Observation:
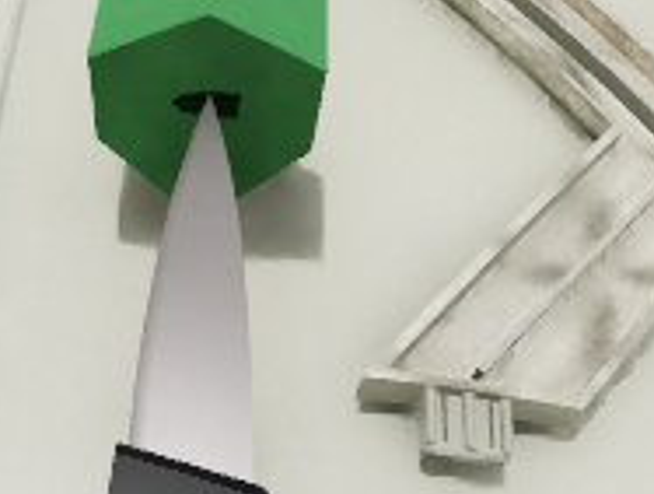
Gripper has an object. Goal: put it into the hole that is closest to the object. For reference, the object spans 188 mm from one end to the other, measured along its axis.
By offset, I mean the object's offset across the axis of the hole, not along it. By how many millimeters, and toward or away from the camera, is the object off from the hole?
2.4 mm toward the camera.
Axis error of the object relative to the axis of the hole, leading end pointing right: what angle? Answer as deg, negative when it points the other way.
-1
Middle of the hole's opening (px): [205, 104]
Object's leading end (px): [209, 96]
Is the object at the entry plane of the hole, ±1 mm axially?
Yes
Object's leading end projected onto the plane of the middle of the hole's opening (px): [209, 94]
